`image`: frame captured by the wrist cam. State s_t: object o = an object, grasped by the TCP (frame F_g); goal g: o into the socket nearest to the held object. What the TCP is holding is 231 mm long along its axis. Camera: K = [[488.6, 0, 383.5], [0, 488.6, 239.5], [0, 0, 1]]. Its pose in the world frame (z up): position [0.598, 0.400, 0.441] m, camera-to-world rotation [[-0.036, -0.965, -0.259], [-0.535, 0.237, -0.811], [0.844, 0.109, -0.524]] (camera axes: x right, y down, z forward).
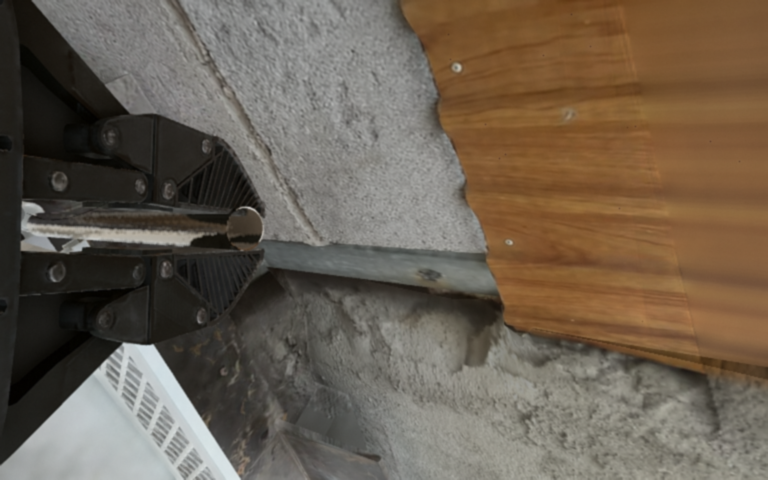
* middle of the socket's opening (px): (29, 217)
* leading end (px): (40, 224)
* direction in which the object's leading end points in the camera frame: [-0.76, -0.03, 0.65]
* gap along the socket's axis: 29.4 mm
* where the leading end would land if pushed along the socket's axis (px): (20, 220)
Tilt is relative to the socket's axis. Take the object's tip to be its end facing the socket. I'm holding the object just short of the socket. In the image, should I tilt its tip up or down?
Up
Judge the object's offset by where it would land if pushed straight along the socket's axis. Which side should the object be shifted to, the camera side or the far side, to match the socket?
The far side, 4.8 mm.
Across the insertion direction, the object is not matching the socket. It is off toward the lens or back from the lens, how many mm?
Toward the lens, 4.8 mm.
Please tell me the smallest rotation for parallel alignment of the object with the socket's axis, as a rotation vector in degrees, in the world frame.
[7, -7, 0]
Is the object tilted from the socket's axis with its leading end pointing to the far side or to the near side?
far side
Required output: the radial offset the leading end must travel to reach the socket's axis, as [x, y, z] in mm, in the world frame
[1.2, -5.8, 0.0]
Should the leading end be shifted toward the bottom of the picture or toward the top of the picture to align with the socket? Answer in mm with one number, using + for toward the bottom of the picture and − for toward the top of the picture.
-3.4
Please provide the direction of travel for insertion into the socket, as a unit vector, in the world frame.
[0.00, 0.00, -1.00]
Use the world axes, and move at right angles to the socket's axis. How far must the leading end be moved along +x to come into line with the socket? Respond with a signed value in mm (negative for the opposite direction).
1.2
